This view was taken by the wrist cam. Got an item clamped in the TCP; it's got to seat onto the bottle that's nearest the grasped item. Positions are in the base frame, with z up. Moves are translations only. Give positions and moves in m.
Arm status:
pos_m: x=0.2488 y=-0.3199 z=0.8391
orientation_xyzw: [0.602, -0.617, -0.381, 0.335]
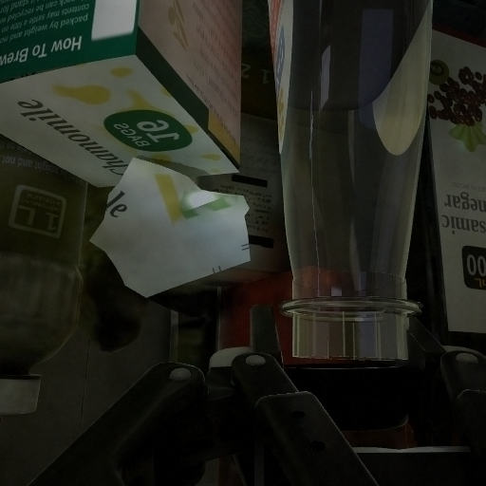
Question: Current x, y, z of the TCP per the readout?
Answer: x=0.2488 y=-0.3199 z=0.8391
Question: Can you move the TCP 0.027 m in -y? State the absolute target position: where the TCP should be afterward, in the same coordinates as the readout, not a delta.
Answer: x=0.2488 y=-0.3469 z=0.8391
